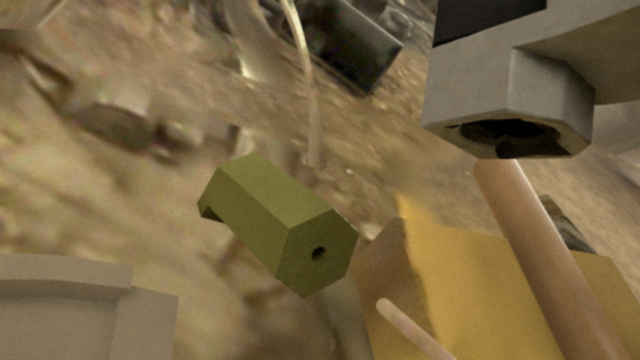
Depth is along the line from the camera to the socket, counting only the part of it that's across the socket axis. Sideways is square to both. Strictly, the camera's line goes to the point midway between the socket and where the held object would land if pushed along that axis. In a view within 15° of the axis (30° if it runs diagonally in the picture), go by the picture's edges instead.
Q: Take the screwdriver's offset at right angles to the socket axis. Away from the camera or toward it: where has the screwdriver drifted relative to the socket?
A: Away from it

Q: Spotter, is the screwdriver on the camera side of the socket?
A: No

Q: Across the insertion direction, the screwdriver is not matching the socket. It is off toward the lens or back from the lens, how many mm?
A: Back from the lens, 6 mm.

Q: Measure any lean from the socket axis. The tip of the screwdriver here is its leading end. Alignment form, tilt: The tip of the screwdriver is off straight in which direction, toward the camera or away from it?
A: The tip is off straight by 5° toward the camera.

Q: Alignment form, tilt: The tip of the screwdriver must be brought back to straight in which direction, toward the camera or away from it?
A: The tip must be brought back 5° away from the camera.

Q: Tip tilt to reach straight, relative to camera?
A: 5° away from the camera.
